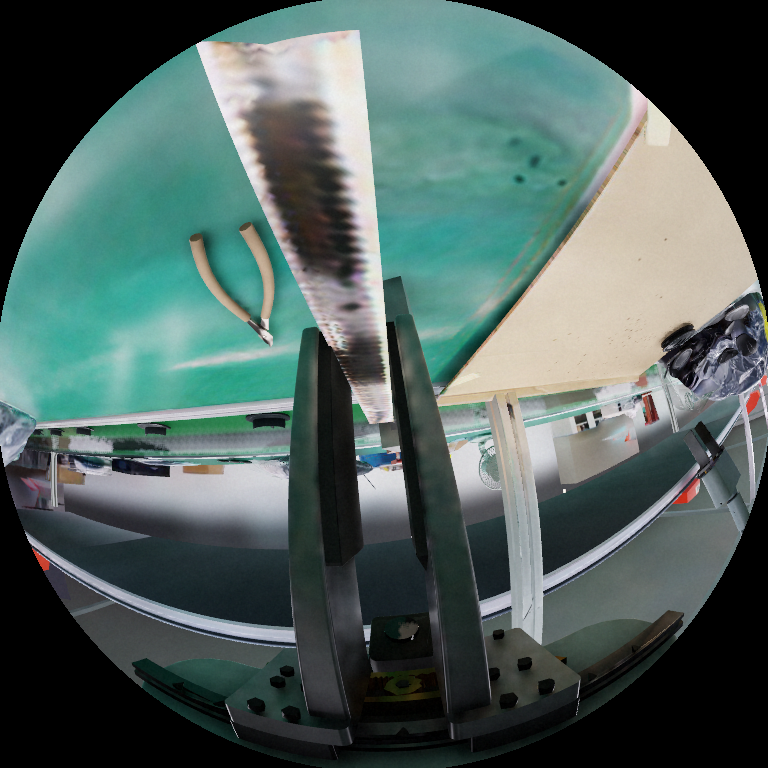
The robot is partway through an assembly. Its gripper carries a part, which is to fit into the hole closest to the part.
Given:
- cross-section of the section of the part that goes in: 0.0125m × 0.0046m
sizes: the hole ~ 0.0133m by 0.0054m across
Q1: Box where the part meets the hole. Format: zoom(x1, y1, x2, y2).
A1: zoom(320, 330, 440, 450)
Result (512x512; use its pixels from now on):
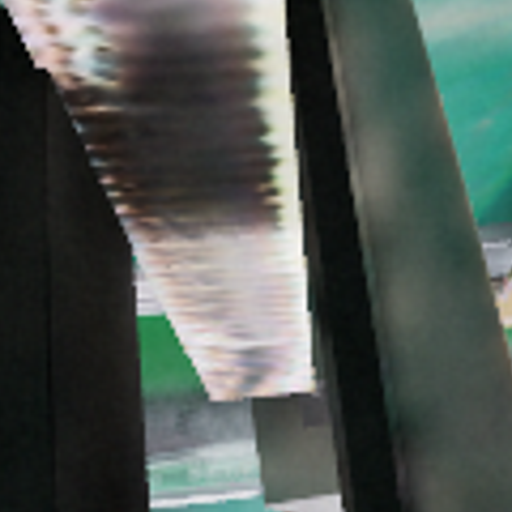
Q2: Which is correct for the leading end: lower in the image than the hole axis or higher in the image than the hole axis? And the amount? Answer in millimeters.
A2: Higher, 2.2 mm
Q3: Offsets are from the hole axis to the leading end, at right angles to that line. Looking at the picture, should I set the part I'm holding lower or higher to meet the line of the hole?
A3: lower
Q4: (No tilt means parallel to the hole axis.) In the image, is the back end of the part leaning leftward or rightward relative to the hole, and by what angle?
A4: Rightward, 12°
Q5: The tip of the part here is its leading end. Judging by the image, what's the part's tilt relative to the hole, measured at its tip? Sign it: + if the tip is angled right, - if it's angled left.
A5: -12°
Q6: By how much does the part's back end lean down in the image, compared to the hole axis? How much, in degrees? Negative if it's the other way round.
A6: -4
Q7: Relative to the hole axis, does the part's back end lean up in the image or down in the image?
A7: Up
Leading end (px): (261, 378)
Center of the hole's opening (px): (353, 396)
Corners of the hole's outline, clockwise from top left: (296, 384), (404, 363), (411, 408), (303, 428)
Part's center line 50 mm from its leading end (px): (222, 224)
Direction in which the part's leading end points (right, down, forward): [0.05, 0.36, 0.93]
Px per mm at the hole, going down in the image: 8.3
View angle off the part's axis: 14°
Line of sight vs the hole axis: 14°
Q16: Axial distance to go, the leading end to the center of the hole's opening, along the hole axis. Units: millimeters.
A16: Hard to tell when looking along the axis: probably 0 to 7 mm. A look from the side would settle it.
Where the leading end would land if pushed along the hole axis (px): (268, 382)
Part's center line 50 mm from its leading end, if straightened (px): (91, 275)
